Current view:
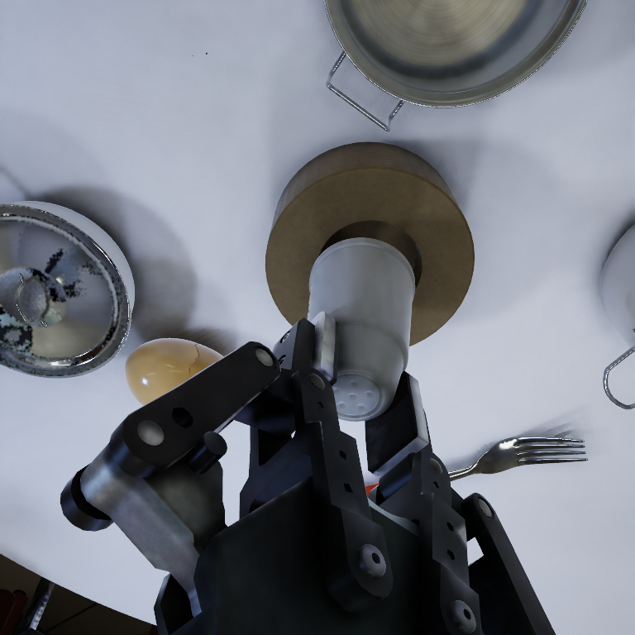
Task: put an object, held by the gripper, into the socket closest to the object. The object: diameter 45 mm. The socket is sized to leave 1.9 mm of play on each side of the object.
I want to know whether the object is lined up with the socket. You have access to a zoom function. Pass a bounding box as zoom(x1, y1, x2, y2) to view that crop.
zoom(190, 180, 500, 490)
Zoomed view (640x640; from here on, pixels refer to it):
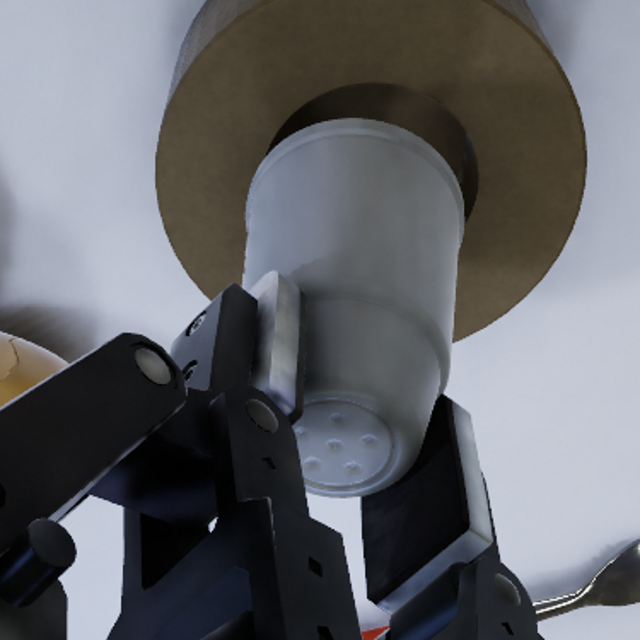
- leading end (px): x=354, y=210
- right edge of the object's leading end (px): x=463, y=204
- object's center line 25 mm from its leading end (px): x=348, y=280
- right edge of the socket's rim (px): x=478, y=172
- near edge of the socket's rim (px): x=359, y=83
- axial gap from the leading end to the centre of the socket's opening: 19.8 mm
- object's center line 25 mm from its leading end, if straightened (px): x=360, y=271
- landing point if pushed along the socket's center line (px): x=351, y=169

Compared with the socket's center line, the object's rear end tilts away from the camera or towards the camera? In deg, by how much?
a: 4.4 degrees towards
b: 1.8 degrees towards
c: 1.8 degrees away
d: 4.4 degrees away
d

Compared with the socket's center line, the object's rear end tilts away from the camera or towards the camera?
away

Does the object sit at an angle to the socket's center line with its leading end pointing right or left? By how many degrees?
right, 5.8 degrees

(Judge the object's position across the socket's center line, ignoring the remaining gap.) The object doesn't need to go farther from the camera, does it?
Yes, it does.
